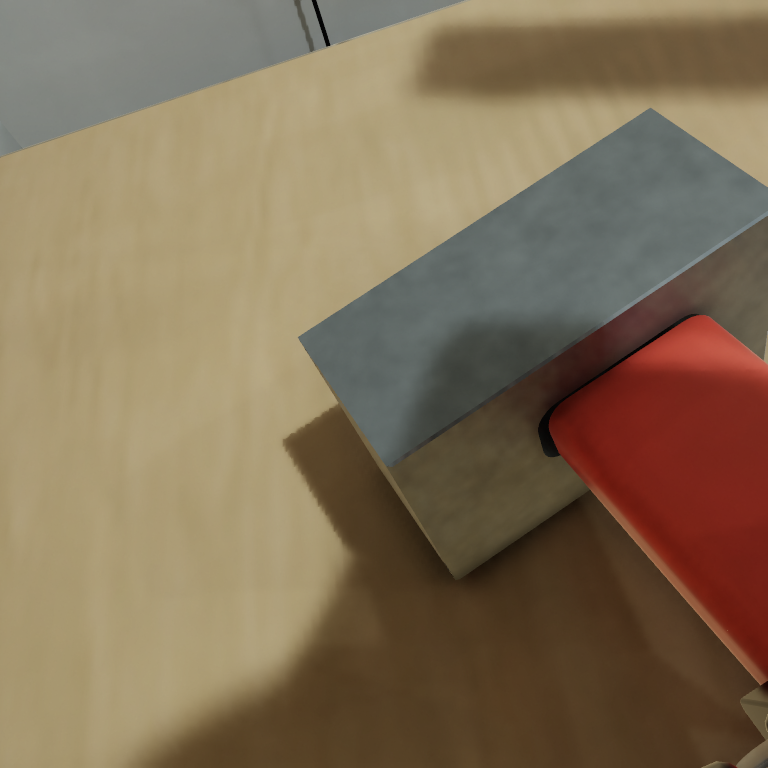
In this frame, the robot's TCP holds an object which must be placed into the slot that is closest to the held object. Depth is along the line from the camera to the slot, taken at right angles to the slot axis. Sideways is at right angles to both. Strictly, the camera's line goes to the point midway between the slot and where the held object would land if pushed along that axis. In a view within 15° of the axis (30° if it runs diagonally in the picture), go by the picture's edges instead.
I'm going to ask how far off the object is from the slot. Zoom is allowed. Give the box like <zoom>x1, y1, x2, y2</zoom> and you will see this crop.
<zoom>388, 220, 768, 600</zoom>
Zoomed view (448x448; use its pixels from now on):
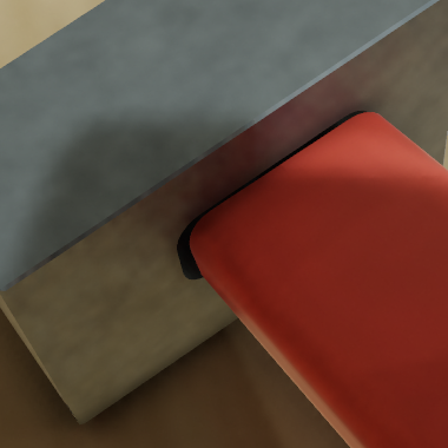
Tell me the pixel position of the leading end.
(289, 197)
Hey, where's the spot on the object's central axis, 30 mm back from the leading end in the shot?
(397, 302)
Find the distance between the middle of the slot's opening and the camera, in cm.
20.1 cm
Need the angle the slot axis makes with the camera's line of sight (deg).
63.6 degrees
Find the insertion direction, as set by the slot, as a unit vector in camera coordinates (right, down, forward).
[-0.48, -0.64, 0.60]
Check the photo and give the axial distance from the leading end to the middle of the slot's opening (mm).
2.2 mm
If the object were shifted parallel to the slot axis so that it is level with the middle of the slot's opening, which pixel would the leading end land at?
(282, 189)
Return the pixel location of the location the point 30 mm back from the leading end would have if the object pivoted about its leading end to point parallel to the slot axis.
(403, 310)
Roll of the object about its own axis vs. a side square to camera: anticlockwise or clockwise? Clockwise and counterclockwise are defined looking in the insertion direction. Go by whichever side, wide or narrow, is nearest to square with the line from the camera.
Clockwise
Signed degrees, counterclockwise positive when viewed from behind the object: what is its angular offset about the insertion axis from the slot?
+2.6
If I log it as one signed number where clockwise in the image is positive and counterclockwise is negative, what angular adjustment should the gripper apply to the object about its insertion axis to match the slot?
2.6°
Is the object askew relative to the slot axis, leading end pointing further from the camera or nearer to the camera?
Further
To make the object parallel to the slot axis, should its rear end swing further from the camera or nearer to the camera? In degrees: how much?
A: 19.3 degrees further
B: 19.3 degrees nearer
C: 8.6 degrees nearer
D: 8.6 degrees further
D
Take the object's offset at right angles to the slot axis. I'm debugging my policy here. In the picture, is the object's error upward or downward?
Upward
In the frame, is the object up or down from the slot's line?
It's up from the line in the frame.
